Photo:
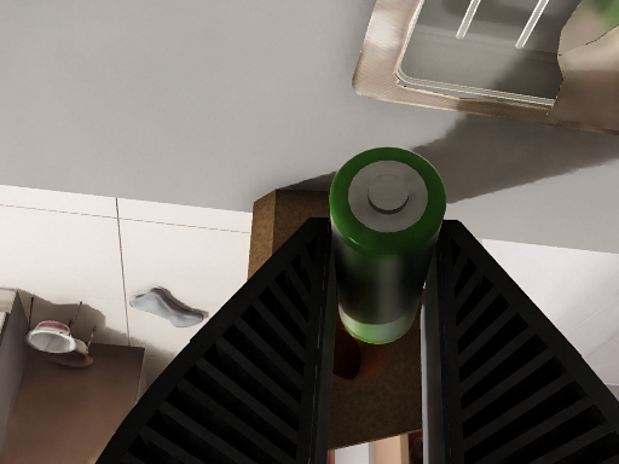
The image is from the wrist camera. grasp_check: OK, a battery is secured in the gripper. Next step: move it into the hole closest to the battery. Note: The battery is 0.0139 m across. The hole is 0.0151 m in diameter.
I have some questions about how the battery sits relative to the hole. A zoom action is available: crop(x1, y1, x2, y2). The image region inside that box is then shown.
crop(270, 144, 590, 464)
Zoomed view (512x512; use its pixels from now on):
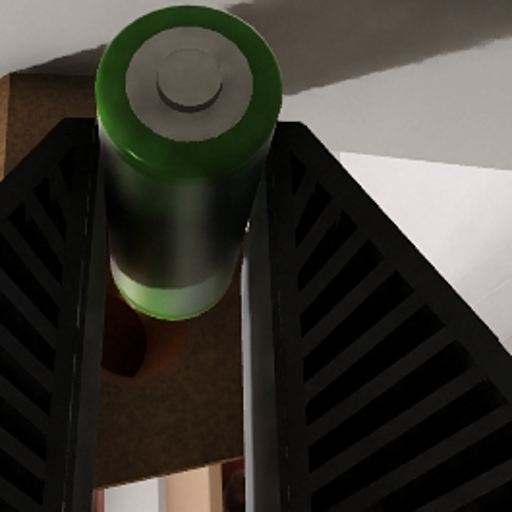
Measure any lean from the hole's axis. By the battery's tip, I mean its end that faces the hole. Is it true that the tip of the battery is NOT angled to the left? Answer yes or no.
yes
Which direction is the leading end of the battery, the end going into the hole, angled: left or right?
right
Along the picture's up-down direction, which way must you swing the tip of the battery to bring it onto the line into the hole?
Upward
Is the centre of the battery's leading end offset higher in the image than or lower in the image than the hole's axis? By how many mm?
Higher, 3.6 mm
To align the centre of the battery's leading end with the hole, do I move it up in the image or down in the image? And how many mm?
Down, 3.6 mm
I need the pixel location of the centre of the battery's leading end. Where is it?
(172,261)
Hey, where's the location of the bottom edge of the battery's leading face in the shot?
(173,322)
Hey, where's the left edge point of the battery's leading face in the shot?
(110,263)
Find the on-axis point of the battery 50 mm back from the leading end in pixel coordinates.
(189,77)
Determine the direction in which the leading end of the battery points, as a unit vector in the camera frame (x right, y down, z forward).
[0.06, 0.37, 0.93]
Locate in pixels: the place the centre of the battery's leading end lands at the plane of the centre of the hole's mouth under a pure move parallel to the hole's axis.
(134,291)
